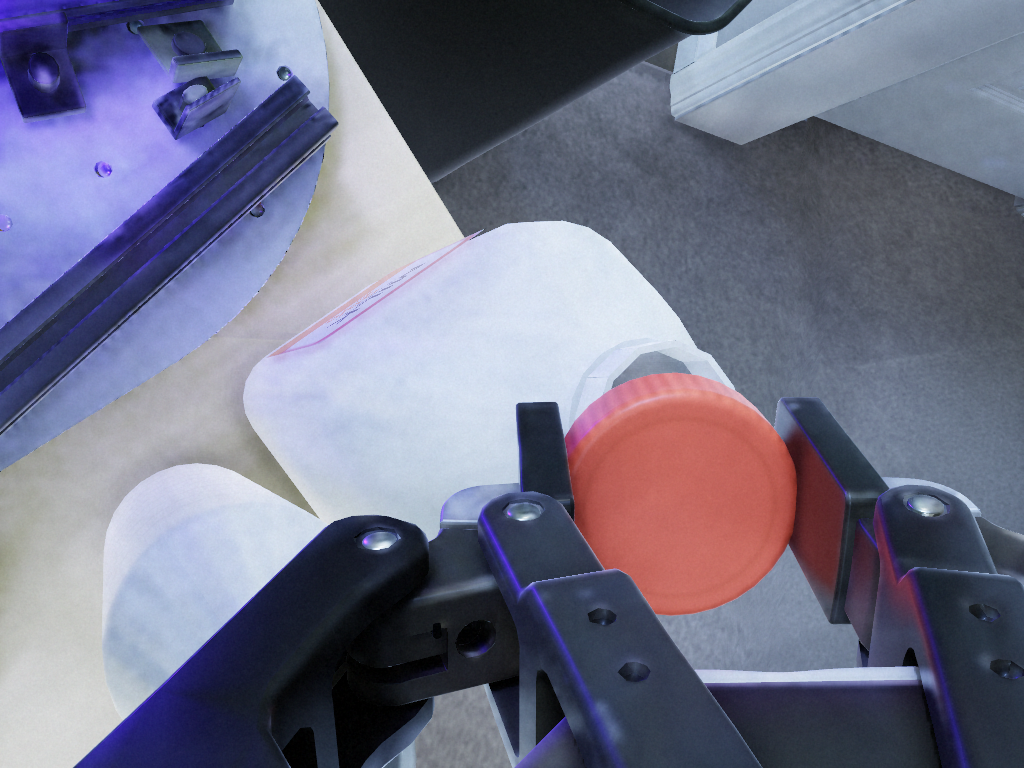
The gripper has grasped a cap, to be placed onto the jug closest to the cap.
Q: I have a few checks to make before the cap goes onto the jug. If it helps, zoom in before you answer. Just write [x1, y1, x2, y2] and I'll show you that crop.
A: [280, 188, 860, 768]
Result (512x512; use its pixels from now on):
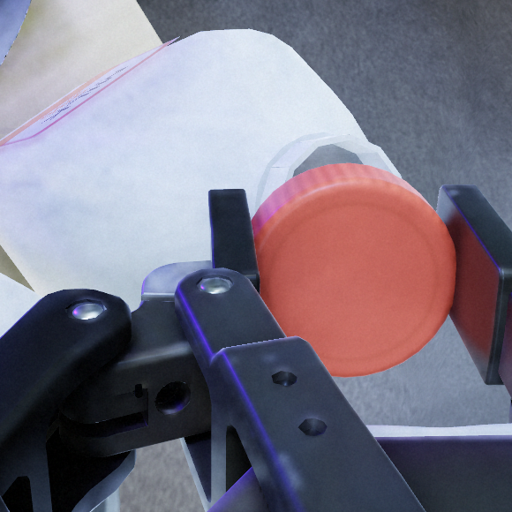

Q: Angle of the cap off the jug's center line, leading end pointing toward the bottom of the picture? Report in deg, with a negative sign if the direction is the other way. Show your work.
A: Leading end at (340, 258)
10 mm back along its center line: (349, 277)
If it were straight, that would be at (369, 262)
The difference has a component of 17.2 px toward the bottom of the picture
At about 5.36 px/mm, that's 17.2 / 5.36 = 3.2 mm
Its rear end leans asin(3.2 / 10) = 19° that way, so its leading end points toward the top of the picture
Answer: -19

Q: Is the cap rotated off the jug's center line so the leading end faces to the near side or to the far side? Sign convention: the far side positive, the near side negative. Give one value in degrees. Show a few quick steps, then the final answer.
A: Leading end at (340, 258)
10 mm back along its center line: (349, 277)
If it were straight, that would be at (369, 262)
The difference has a component of 15.1 px to the near side
At about 4.52 px/mm, that's 15.1 / 4.52 = 3.3 mm
Its rear end leans asin(3.3 / 10) = 19° that way, so its leading end points to the far side
Answer: 19

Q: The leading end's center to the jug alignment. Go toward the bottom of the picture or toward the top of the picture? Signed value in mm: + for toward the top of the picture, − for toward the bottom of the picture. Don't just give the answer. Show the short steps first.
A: Leading end at (340, 258), jug at (345, 208)
Gap along the axis ≈ 21.4 mm
Pushed straight on, it lands at (288, 250)
Its miss has a component of 46.7 px toward the bottom of the picture
Scale that way ≈ 4.45 px/mm
Offset = 46.7 / 4.45 = 10.5 mm
Answer: 10.5

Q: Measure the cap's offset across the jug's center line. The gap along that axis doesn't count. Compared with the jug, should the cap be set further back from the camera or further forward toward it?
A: Further back

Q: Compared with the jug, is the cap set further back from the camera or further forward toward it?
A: Further forward

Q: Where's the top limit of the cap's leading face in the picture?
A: (355, 161)

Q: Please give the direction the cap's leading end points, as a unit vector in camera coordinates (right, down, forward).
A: [-0.01, -0.27, 0.96]
